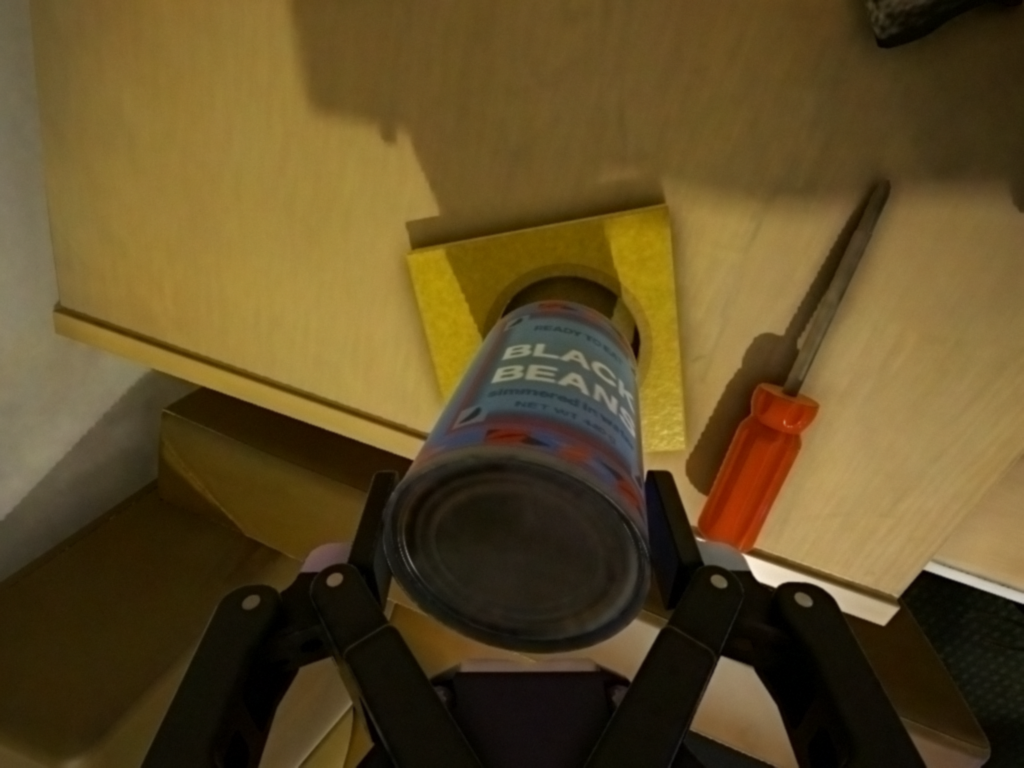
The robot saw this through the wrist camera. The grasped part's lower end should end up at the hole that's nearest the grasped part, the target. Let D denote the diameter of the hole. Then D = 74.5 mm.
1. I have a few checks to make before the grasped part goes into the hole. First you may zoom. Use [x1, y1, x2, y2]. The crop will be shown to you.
[420, 120, 910, 610]
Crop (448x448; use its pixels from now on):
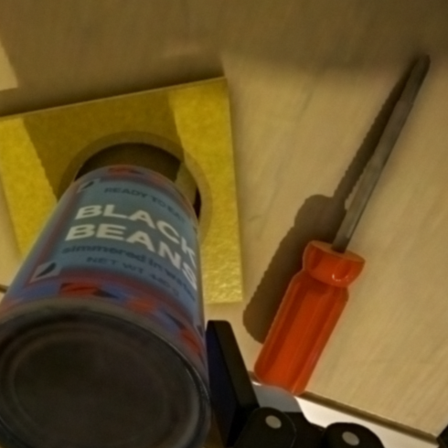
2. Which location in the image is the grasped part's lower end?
(124, 233)
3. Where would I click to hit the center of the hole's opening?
(132, 209)
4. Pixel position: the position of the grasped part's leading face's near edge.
(145, 167)
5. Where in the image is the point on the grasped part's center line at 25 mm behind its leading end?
(118, 258)
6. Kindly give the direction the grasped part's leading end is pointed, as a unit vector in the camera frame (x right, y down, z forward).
[0.19, -0.47, 0.86]
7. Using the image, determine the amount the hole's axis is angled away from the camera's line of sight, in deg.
20 deg
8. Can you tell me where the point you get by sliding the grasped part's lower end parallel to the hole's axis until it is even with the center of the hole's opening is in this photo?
(129, 216)
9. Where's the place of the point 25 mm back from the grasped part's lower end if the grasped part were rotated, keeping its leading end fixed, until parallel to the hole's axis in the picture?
(117, 253)
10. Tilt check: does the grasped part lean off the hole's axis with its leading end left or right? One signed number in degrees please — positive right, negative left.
-2
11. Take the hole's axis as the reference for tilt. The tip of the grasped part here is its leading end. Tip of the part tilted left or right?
Left
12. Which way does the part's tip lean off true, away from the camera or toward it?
Toward
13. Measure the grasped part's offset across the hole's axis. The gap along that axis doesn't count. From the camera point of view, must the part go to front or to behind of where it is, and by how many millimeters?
To front, 4.3 mm
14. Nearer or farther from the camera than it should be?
farther
